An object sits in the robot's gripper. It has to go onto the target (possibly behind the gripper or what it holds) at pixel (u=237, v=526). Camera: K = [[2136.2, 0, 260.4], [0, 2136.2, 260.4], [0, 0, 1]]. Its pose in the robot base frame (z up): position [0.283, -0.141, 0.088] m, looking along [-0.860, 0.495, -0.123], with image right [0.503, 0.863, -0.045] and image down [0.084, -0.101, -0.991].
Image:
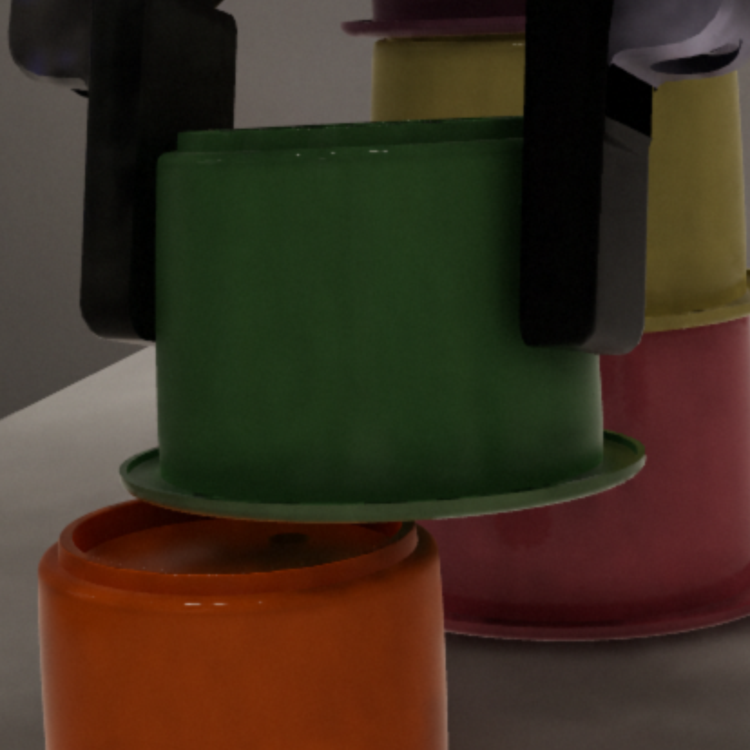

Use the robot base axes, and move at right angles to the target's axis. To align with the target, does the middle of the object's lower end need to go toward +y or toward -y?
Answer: -y
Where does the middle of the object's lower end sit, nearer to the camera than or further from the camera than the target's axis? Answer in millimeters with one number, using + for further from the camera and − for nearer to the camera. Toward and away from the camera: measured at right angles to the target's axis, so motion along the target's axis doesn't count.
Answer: 6.1
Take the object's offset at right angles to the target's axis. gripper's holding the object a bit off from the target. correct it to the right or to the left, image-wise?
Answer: to the left
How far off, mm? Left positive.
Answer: -15.2 mm
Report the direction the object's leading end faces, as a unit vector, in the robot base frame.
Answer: [0.05, -0.03, -1.00]
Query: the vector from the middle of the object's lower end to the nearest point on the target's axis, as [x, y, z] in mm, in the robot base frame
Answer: [-2.6, -16.2, 0.0]
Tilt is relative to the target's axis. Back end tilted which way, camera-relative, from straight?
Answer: Away from the camera.
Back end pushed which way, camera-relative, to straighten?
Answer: Toward the camera.
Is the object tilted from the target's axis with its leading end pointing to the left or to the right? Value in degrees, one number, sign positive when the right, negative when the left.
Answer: 0
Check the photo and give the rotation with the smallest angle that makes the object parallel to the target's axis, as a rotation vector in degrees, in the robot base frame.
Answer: [1, 3, 0]
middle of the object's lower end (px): (381, 475)
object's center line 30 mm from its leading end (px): (368, 190)
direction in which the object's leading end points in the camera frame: [0.05, 1.00, 0.07]
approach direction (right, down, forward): [0.05, 0.99, 0.12]
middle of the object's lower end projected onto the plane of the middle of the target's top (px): (382, 505)
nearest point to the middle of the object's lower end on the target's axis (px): (235, 495)
